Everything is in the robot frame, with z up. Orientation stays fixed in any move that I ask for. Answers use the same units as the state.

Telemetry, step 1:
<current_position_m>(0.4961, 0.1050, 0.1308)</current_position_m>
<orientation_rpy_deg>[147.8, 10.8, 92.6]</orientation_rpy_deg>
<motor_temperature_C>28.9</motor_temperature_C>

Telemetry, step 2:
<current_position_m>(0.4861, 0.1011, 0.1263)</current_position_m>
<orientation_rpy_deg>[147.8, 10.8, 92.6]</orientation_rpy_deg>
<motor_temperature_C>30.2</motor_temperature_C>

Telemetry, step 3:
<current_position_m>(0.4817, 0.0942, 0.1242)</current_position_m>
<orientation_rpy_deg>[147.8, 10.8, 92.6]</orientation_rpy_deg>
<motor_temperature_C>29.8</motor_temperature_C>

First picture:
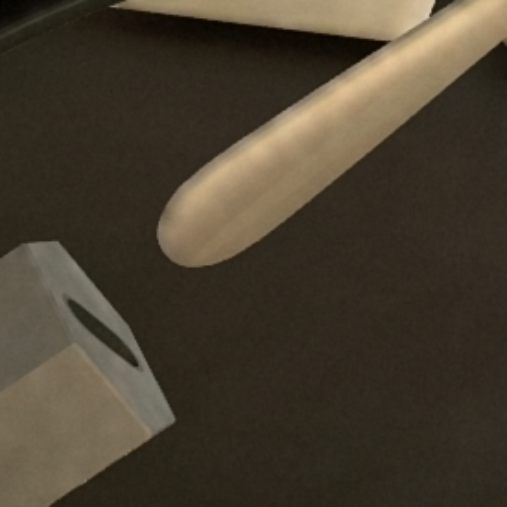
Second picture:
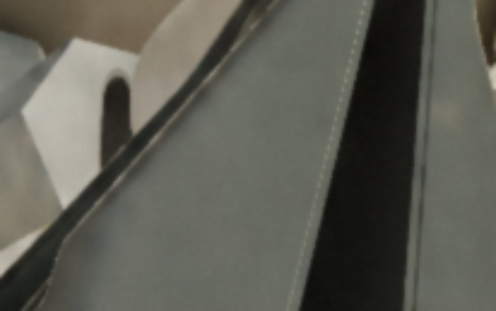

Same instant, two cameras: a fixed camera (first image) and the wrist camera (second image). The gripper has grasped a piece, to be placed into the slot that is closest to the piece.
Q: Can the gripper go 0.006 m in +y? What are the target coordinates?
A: (0.4817, 0.1002, 0.1242)
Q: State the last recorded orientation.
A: [147.8, 10.8, 92.6]
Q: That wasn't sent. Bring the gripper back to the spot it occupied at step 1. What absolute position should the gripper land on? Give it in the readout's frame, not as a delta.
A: (0.4961, 0.1050, 0.1308)
